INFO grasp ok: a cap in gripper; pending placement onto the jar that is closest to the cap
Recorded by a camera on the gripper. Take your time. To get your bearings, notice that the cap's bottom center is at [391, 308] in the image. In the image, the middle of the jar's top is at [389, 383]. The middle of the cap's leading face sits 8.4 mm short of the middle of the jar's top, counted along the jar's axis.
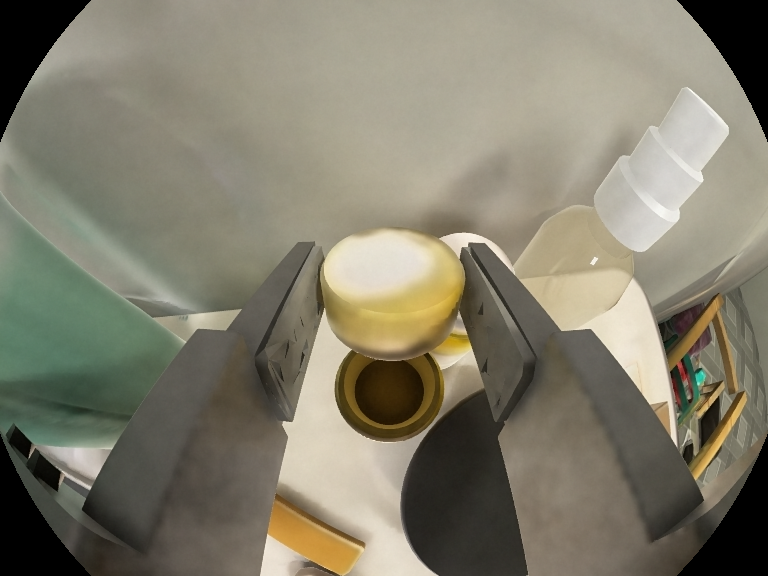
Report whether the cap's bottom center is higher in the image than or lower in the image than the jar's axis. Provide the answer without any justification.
Higher
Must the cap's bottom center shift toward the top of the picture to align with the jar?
No
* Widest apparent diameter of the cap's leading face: 129 px
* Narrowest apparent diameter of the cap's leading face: 95 px
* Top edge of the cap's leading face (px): [390, 267]
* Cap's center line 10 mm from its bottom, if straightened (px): [392, 291]
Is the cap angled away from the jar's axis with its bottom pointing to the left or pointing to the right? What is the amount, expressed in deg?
1° left
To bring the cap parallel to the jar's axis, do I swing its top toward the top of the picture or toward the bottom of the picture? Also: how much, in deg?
22° down
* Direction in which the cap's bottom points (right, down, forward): [0.00, 0.73, 0.68]
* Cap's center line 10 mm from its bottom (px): [392, 277]
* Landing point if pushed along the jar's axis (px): [391, 319]
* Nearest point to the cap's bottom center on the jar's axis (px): [389, 380]
